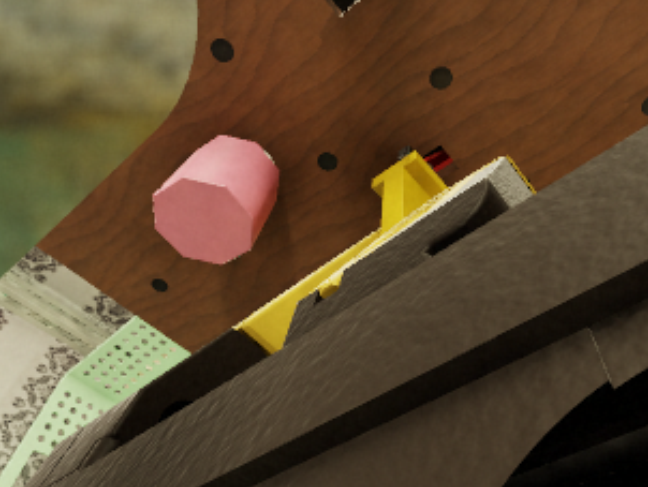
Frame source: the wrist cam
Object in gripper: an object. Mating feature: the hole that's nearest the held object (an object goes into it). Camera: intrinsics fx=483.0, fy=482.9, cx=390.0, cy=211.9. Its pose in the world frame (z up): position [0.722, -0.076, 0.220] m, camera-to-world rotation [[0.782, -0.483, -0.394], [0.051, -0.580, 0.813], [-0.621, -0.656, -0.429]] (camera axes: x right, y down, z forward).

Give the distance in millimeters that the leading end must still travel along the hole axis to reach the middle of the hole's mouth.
1 mm

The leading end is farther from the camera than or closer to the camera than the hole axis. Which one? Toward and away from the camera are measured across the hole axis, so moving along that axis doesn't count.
Closer

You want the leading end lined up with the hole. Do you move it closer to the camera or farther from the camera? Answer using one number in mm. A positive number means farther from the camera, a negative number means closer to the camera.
+3

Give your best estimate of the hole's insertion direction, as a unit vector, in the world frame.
[-0.03, 1.00, -0.02]

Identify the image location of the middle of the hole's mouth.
(424, 173)

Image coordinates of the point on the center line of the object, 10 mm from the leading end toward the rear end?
(421, 186)

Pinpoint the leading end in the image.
(420, 167)

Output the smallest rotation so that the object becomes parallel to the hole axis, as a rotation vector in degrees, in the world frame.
[-2, 0, 1]

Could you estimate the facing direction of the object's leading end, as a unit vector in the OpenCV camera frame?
[0.02, -0.59, 0.81]

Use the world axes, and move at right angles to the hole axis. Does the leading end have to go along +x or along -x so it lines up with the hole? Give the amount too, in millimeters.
1 mm -x

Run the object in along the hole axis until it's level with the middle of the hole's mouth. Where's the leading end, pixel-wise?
(420, 165)

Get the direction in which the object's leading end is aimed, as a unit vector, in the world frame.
[-0.02, 1.00, 0.02]
